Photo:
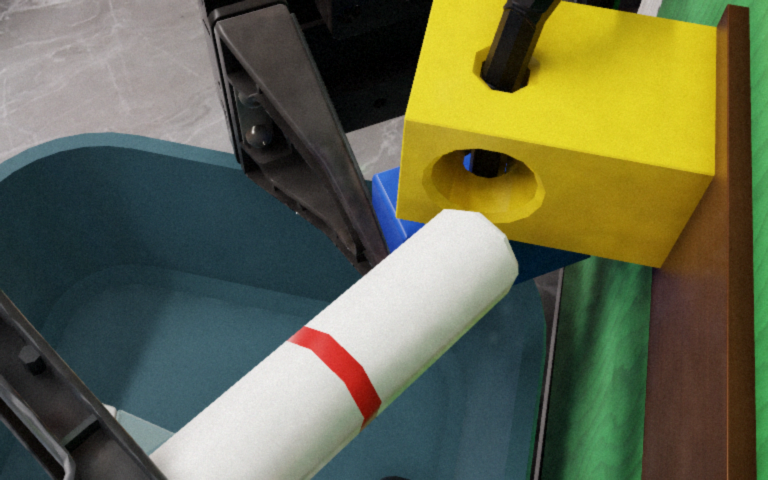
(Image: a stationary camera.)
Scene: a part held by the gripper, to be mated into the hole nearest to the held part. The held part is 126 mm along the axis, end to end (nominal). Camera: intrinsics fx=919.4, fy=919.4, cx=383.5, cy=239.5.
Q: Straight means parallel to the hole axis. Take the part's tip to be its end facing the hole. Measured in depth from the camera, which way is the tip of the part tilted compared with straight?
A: Away from the camera
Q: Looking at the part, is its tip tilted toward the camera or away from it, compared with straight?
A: away
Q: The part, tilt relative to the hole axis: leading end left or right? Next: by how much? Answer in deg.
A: 32° right
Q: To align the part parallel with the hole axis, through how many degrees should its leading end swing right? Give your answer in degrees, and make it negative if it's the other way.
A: -32
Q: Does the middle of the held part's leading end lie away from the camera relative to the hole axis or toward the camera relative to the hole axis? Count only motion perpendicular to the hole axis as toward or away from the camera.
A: away
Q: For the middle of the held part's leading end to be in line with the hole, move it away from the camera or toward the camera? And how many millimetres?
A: 2.5 mm toward
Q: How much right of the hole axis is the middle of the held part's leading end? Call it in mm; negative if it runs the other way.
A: +1.9
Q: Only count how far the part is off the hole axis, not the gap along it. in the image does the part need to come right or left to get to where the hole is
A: left
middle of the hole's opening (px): (482, 187)
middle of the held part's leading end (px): (483, 245)
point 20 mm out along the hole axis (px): (466, 277)
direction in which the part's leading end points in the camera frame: [0.69, -0.57, 0.45]
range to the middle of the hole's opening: 17.5 cm
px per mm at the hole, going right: 5.3
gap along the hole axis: 11.0 mm
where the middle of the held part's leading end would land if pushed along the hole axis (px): (491, 197)
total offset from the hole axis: 3.1 mm
